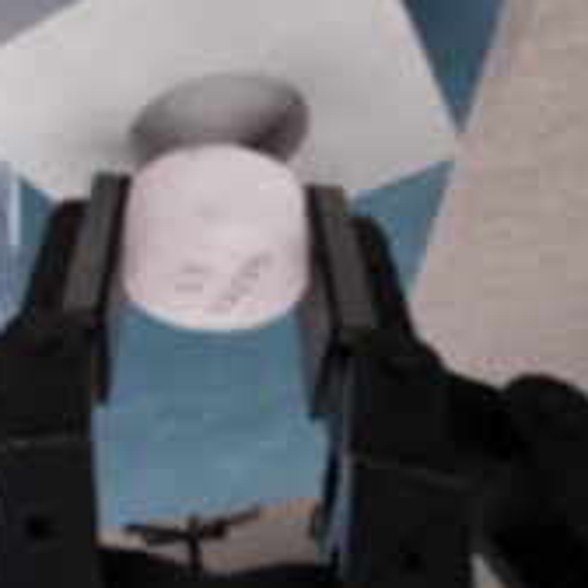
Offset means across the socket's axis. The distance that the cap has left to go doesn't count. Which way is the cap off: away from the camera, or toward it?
away
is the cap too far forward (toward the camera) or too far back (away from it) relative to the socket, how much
too far back, 3 mm
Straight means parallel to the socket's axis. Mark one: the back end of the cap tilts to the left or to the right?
left
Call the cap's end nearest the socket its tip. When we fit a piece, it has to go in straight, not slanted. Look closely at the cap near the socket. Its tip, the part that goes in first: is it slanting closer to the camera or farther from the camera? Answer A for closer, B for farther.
B
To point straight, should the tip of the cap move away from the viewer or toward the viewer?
toward
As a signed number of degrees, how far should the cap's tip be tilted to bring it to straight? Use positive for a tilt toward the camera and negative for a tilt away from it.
+7°
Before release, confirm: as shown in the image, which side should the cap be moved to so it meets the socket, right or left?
Right
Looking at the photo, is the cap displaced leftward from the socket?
Yes
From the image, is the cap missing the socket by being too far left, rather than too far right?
Yes
